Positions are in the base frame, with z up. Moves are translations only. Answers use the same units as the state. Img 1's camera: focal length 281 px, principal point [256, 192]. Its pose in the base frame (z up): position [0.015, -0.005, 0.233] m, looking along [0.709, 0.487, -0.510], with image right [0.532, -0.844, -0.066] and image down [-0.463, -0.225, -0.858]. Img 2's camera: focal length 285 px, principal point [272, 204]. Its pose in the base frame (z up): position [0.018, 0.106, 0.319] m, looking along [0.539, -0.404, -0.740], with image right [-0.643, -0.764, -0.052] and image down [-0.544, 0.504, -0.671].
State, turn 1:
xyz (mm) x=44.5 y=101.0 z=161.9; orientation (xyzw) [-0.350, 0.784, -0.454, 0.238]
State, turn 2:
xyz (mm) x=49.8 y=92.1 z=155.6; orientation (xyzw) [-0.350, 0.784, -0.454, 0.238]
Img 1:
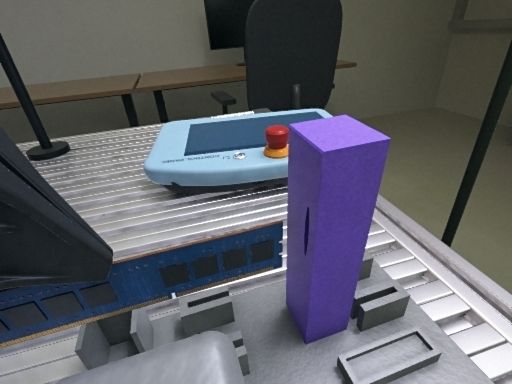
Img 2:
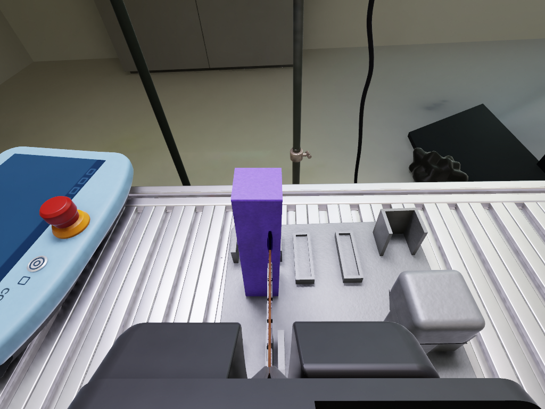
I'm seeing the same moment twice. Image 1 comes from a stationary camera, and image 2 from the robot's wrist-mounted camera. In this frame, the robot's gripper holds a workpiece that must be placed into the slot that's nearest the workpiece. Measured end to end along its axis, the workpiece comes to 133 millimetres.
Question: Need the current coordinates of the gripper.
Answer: x=49.8 y=92.1 z=155.6
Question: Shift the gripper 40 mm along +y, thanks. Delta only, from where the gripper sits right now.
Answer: x=0.0 y=40.0 z=0.0
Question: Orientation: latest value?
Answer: [-0.350, 0.784, -0.454, 0.238]
